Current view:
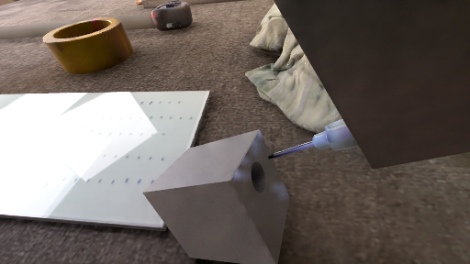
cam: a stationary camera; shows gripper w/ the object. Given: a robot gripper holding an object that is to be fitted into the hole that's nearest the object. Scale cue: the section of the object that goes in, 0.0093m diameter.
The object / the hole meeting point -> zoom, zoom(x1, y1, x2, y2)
zoom(250, 100, 390, 240)
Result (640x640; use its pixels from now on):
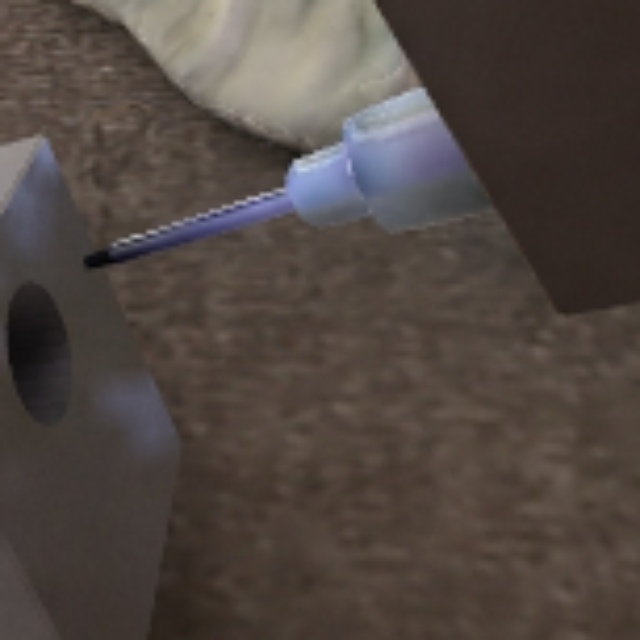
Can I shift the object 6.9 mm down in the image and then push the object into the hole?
Not yet. Tilt the object's back end 6° down in the image and 8° away from the camera, pivoting on its leading end. Then make that move, and slide it straight in.
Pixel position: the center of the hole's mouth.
(41, 352)
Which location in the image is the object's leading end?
(84, 264)
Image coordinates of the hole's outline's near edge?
(8, 360)
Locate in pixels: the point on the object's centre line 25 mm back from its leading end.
(382, 170)
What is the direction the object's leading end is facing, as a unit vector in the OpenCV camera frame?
[-0.73, 0.34, 0.59]
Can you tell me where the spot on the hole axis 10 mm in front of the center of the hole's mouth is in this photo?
(150, 337)
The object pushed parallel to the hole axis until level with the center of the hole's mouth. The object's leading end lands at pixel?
(28, 274)
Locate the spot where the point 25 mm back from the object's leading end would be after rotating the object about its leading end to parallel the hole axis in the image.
(402, 205)
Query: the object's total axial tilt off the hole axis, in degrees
10°
